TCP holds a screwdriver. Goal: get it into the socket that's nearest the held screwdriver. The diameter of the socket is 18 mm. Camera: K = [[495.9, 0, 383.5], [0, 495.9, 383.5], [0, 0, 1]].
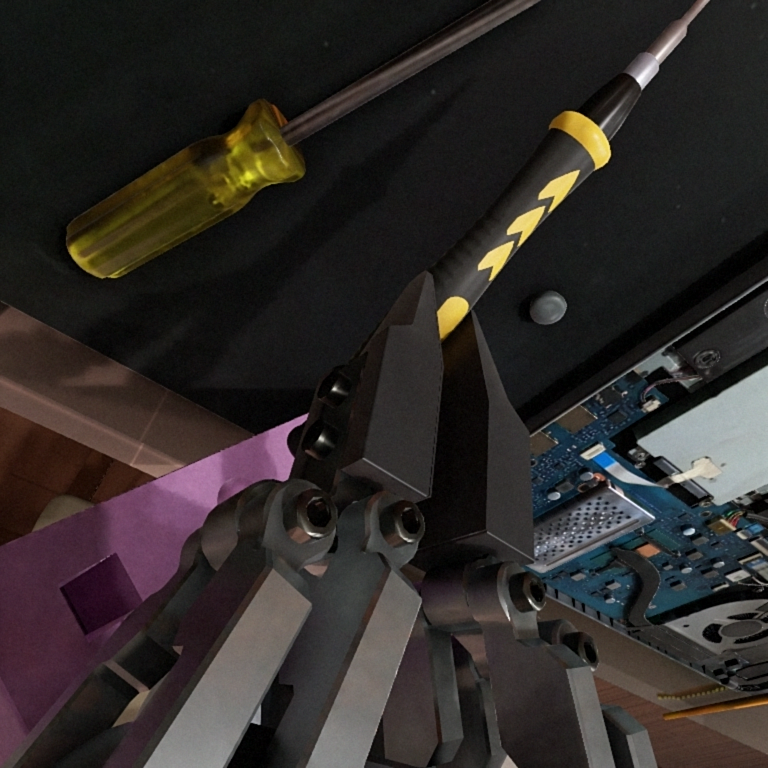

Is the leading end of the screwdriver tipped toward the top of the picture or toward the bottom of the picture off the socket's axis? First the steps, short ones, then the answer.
Leading end at (302, 455)
50 mm back along its center line: (432, 307)
If it were straight, that would be at (463, 357)
The difference has a component of 62.1 px toward the top of the picture
At about 4.45 px/mm, that's 62.1 / 4.45 = 14.0 mm
Its rear end leans asin(14.0 / 50) = 16° that way, so its leading end points toward the bottom of the picture
Answer: down
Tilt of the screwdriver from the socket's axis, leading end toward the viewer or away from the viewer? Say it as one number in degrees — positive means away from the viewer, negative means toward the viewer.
-11
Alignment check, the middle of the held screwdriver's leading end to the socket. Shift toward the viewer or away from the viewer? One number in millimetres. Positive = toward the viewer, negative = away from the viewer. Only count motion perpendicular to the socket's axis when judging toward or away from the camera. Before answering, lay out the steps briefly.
Leading end at (302, 455), socket at (244, 507)
Gap along the axis ≈ 27.2 mm
Pushed straight in, it lands at (236, 496)
Its miss has a component of 1.5 px toward the viewer
Scale that way ≈ 2.73 px/mm
Offset = 1.5 / 2.73 = 0.5 mm
Answer: -0.5
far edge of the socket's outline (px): (264, 495)
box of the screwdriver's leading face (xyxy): [283, 438, 321, 473]
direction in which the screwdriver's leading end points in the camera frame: [-0.65, 0.73, 0.23]
